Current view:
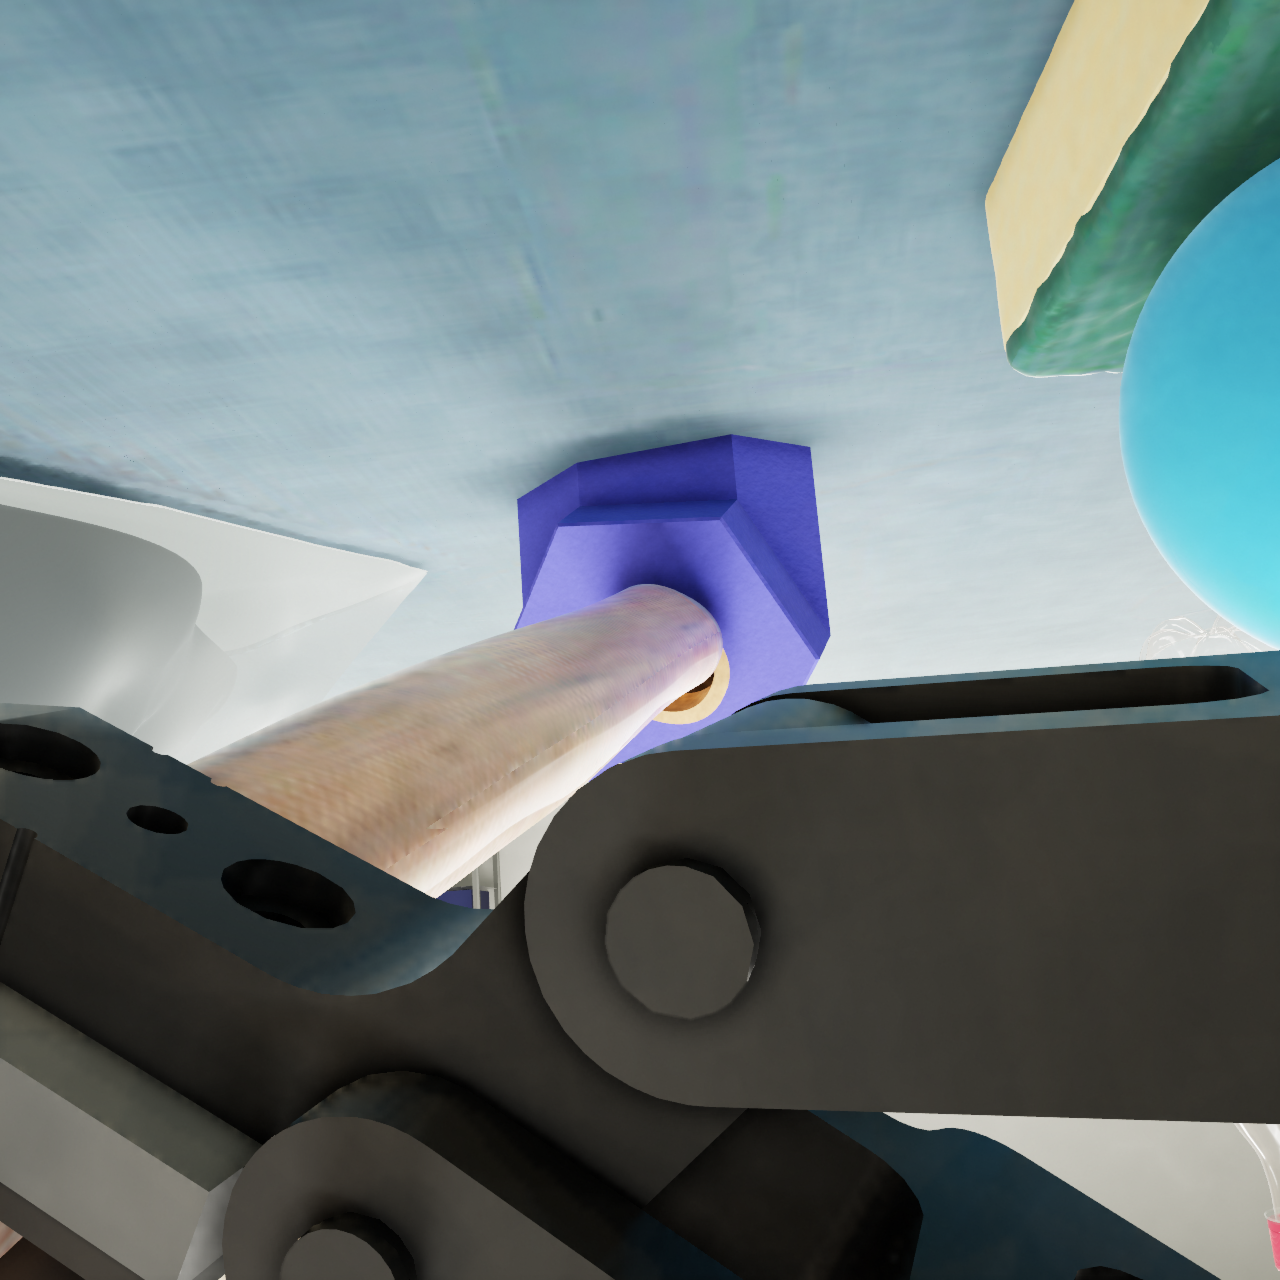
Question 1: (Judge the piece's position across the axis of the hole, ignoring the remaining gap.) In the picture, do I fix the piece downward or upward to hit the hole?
Fix it downward in the picture.

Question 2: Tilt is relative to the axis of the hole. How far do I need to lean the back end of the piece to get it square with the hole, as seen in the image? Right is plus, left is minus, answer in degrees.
-4°

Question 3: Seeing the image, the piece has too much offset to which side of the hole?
The right

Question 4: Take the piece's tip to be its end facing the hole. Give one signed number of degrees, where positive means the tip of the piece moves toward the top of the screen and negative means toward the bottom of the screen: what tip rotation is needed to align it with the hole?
13

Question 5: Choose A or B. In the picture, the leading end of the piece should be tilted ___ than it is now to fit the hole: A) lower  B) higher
B
